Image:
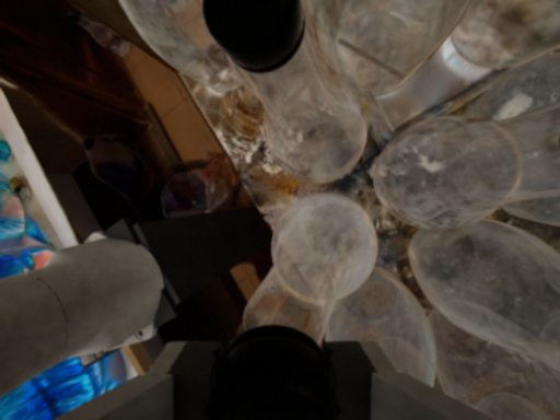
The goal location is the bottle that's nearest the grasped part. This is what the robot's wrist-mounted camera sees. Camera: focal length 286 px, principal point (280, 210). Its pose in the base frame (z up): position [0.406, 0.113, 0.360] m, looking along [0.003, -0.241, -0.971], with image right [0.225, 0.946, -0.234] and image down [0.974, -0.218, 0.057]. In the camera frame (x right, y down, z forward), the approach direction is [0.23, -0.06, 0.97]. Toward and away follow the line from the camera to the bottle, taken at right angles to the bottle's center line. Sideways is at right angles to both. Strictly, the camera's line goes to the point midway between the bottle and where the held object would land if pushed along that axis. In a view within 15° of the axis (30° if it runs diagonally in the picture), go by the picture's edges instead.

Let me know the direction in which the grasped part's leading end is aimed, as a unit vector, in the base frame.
[-0.31, -0.18, -0.93]

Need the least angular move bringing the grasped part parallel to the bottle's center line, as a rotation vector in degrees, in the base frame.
[10, -18, 0]

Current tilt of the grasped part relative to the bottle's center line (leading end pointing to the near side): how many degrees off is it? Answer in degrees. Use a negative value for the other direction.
8

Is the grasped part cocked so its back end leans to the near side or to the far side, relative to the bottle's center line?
Far side

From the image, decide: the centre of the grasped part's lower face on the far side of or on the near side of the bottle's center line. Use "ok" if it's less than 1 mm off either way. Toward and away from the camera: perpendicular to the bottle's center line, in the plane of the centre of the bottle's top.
Far side

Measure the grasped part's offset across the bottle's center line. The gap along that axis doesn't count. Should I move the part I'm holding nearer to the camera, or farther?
I should move it nearer.

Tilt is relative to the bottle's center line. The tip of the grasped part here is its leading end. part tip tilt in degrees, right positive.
-19

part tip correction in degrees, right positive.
19

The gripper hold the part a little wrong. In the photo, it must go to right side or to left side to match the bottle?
Left side

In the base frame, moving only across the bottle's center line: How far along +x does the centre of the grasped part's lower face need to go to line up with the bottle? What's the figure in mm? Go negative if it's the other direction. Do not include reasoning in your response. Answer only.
-3
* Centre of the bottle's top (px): (272, 344)
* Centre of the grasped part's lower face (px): (272, 366)
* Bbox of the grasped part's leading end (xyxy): [220, 324, 324, 404]
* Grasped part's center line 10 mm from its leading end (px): (272, 399)
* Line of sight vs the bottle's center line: 32°
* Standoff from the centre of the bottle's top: 7 mm
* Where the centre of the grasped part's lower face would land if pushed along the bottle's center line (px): (278, 353)
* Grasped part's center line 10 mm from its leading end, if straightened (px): (262, 390)
